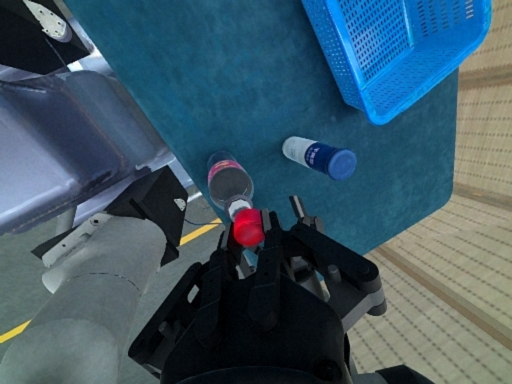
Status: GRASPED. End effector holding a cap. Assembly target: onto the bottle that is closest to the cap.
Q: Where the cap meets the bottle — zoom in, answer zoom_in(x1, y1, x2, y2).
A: zoom_in(200, 160, 300, 260)
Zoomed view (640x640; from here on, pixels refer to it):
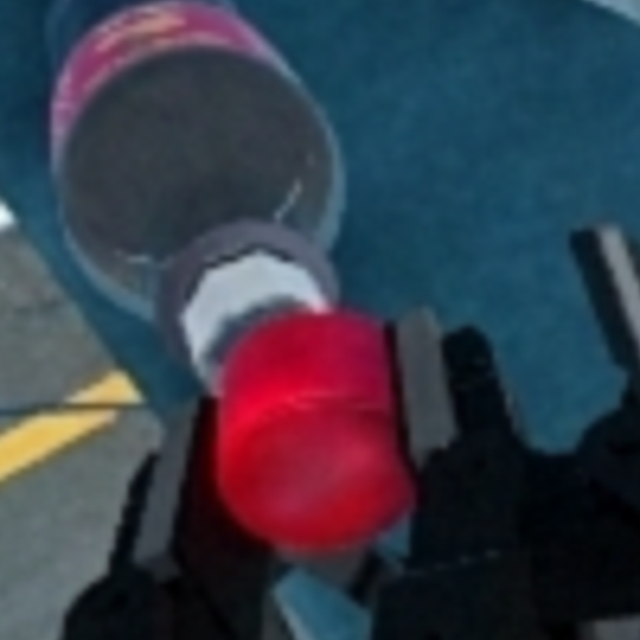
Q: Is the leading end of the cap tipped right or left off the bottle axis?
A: Right
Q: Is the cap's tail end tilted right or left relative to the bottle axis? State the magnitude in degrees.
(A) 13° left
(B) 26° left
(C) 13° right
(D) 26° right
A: A
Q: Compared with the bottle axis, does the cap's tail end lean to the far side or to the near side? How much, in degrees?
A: Far side, 5°
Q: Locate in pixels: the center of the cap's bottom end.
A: (318, 390)
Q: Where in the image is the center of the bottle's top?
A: (270, 361)
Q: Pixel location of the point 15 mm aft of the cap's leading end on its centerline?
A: (323, 458)
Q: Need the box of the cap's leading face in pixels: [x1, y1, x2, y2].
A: [220, 310, 416, 463]
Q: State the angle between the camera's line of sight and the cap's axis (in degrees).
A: 40°
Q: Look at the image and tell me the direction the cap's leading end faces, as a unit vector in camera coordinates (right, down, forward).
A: [-0.07, -0.51, 0.86]
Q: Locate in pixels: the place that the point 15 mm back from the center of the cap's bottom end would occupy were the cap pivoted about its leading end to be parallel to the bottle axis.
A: (342, 444)
